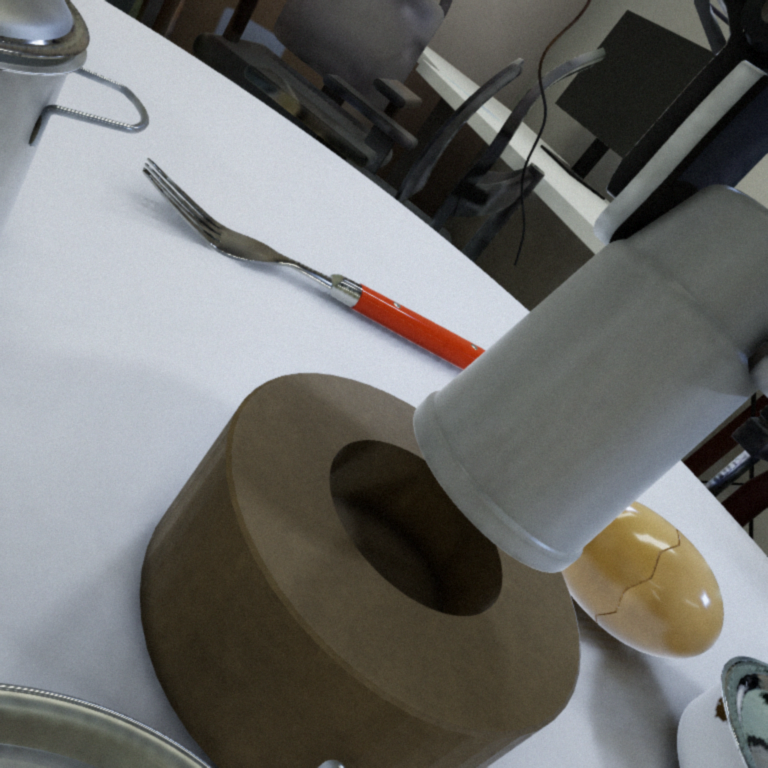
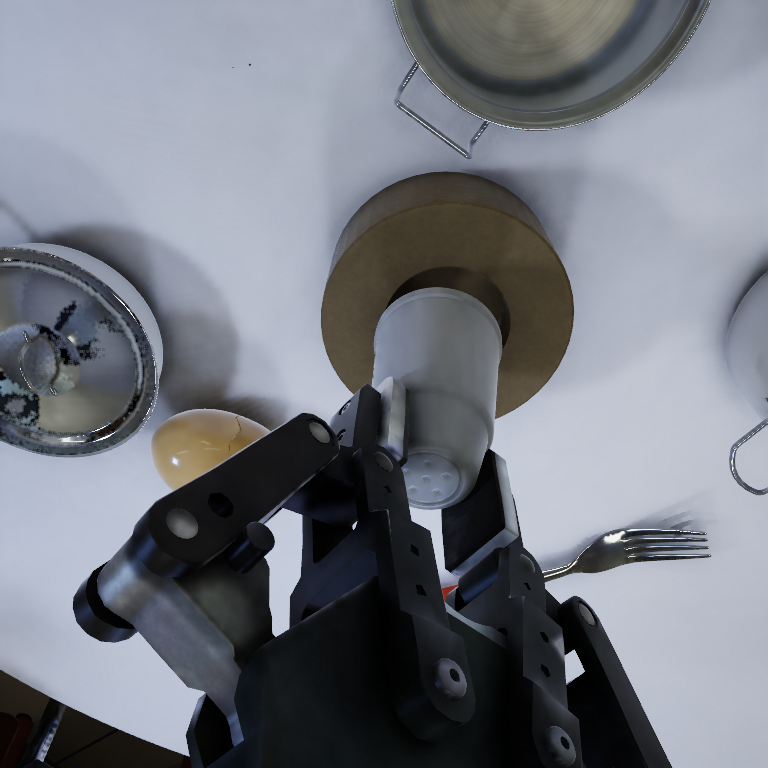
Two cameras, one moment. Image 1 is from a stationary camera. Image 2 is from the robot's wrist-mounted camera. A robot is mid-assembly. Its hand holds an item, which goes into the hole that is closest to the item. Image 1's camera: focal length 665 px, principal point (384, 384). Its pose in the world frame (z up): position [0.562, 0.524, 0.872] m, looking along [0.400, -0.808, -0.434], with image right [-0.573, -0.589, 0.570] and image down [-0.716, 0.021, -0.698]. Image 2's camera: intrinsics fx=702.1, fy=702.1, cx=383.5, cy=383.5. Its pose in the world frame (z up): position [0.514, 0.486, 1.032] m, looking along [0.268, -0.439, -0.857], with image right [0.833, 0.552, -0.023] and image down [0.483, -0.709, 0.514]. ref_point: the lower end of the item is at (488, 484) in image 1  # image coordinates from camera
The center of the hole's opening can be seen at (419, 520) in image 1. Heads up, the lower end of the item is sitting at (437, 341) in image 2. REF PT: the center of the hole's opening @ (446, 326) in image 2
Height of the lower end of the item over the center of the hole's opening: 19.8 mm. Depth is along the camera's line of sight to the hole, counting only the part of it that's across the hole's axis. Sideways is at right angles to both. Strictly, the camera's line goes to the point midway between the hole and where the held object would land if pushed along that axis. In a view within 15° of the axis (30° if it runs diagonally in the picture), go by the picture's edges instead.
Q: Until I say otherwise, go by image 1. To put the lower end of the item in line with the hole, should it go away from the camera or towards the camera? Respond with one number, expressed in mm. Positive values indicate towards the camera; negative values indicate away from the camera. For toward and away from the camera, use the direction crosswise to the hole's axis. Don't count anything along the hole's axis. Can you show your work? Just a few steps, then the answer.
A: Image 1: leading end at (488, 484), hole at (419, 520)
Image 2: leading end at (437, 341), hole at (446, 326)
Let g be the gap along the axis, d the offset away from image 1's camera, and s the offset to the right in image 1
s ≈ 5.3 mm
In image 1 it looks 15.6 mm out along the axis: 0.85 g + 0.53 d - 0.01 s = 15.6
In image 2 it looks 5.0 mm out along the axis: 0.45 g + 0.79 d - 0.43 s = 5.0
Solving: g = 19.6 mm, d = -2.0 mm
Answer: -2.0

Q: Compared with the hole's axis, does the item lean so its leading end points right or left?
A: Left

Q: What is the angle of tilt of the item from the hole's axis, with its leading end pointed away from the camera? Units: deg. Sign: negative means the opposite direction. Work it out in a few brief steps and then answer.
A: If it were straight, the item would be seen about 64° from end-on
It's seen about 71° from end-on
Its back end leans 71 - 64 = 7° away from the camera, so its leading end points towards the camera
Answer: -7
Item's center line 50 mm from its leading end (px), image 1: (677, 317)
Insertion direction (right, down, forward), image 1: [-0.57, 0.70, 0.43]
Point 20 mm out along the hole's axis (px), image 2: (449, 351)
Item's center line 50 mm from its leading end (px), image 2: (429, 431)
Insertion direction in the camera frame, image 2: [0.02, -0.51, 0.86]
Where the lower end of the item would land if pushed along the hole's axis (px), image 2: (435, 317)
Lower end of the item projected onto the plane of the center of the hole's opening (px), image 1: (432, 540)

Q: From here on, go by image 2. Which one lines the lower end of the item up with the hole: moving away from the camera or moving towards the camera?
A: Away
